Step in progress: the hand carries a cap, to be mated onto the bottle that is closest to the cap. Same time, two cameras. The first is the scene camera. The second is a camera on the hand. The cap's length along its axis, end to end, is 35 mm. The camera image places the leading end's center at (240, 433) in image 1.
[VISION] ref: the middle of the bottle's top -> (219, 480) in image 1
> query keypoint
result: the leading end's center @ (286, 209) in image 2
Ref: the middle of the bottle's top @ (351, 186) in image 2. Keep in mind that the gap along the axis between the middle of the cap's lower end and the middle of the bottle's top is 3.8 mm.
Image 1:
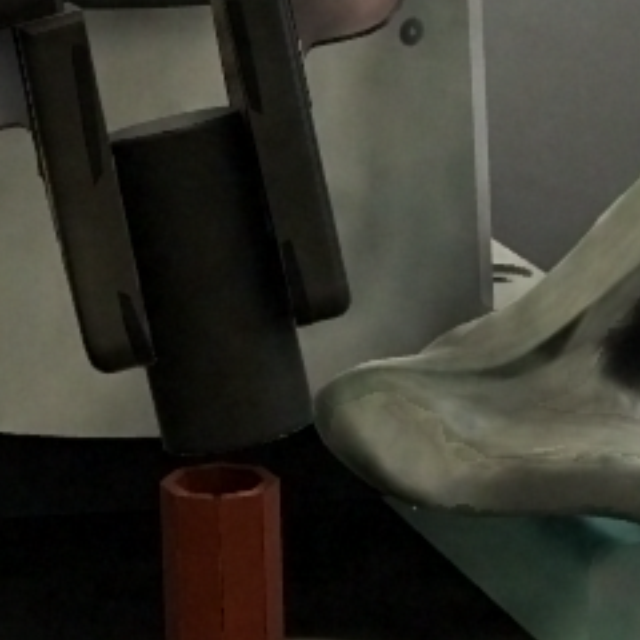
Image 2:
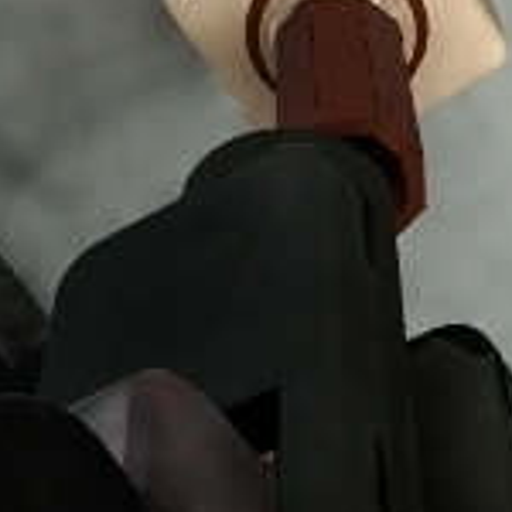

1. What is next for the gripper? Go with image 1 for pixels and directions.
Swing the cap's rear end 11° right and 6° closer to the camera, pivoting on its leading end. Shift the cap 2 mm left and 5 mm closer to the camera. Then push it straight on.
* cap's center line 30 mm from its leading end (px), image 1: (178, 165)
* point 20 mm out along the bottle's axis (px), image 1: (213, 300)
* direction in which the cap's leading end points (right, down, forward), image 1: [0.22, 0.97, 0.11]
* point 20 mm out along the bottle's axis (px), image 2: (364, 323)
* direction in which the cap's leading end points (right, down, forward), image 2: [0.04, -0.56, 0.83]
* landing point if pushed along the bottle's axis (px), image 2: (286, 186)
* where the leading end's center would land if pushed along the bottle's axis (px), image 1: (241, 466)
